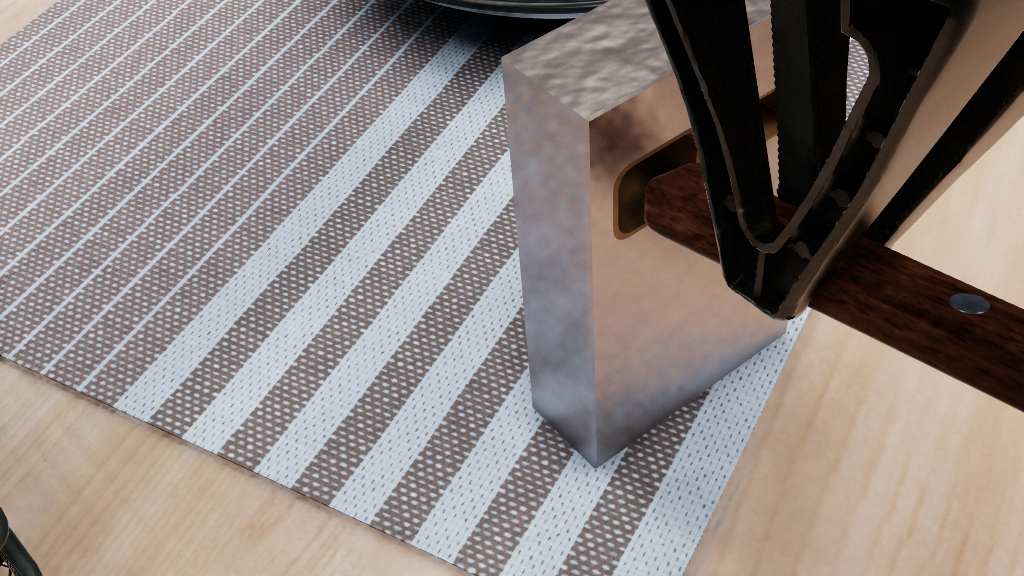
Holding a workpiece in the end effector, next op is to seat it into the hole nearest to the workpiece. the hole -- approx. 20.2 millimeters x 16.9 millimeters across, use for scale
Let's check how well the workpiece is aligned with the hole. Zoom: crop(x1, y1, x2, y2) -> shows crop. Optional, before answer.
crop(520, 40, 870, 390)
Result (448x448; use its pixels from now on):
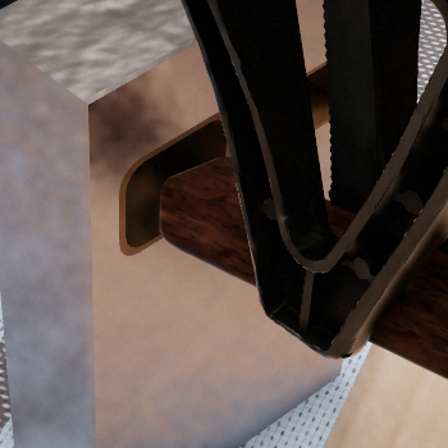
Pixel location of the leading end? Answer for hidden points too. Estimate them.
(189, 195)
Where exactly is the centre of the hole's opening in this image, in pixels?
(176, 184)
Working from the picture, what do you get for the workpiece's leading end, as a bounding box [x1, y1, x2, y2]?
[154, 154, 224, 236]
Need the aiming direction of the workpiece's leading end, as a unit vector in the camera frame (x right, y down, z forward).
[-0.62, -0.39, 0.68]
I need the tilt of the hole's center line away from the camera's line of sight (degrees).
58 degrees
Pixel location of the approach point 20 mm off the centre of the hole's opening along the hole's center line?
(272, 255)
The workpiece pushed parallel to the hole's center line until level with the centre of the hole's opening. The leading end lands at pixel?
(166, 178)
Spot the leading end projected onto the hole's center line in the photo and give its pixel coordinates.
(199, 201)
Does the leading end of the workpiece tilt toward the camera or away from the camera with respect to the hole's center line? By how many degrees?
away, 8 degrees
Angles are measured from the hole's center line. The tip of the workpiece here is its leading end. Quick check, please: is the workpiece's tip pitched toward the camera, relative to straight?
No
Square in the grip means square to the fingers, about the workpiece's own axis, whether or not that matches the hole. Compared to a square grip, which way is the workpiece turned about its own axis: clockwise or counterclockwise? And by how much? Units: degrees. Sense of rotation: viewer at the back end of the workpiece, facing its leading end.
0 degrees
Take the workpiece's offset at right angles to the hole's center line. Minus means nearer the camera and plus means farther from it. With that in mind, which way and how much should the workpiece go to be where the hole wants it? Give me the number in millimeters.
+3.2 mm
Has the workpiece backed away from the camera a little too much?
No
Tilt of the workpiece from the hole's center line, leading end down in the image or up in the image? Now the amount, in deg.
down, 9 degrees
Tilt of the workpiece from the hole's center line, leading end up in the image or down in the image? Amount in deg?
down, 9 degrees
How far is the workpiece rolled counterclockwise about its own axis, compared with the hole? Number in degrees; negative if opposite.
-12
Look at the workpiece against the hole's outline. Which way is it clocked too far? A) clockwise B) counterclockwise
A
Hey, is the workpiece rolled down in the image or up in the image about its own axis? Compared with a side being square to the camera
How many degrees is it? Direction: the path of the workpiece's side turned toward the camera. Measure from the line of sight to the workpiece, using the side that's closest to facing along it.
down, 35 degrees
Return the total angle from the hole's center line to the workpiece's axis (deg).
12 degrees
